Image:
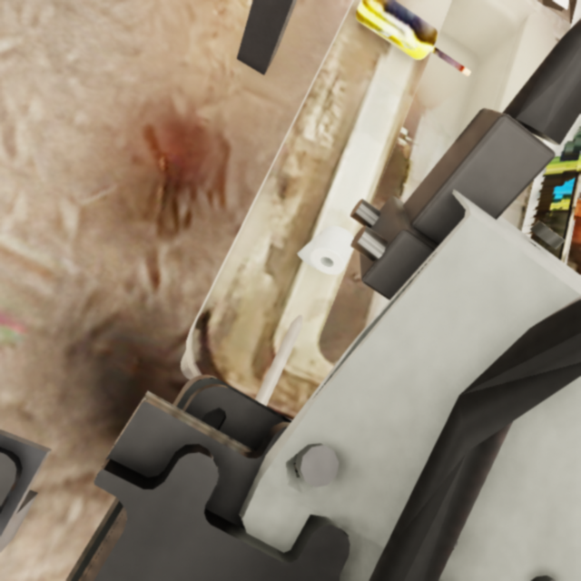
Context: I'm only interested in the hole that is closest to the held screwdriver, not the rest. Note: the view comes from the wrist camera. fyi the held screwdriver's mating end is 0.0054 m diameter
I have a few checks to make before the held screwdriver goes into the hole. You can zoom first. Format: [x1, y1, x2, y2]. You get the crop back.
[230, 220, 400, 390]
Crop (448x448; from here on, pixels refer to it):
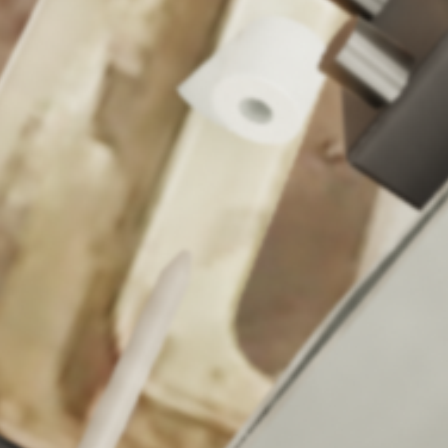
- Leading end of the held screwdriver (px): (187,250)
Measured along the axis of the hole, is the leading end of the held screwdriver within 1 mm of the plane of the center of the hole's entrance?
No
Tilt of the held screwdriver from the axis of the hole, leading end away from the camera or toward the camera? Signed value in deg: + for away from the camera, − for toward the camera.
-1
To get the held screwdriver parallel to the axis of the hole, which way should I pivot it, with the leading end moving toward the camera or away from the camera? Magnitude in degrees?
Away, 1°
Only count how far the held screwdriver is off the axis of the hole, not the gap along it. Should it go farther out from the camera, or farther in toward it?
Farther out from the camera, 3.5 mm.
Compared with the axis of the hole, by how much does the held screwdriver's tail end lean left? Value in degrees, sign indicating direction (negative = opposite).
-1
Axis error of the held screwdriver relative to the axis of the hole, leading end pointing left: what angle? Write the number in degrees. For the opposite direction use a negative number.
1
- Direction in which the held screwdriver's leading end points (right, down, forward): [0.38, -0.76, 0.53]
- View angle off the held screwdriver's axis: 61°
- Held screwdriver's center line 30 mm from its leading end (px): (118,398)
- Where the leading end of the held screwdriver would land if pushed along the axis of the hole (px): (261,101)
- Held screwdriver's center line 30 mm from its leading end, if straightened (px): (116,395)
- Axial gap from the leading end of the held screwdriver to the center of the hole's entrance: 0.0369 m
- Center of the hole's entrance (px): (255,111)
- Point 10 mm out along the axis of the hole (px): (237,148)
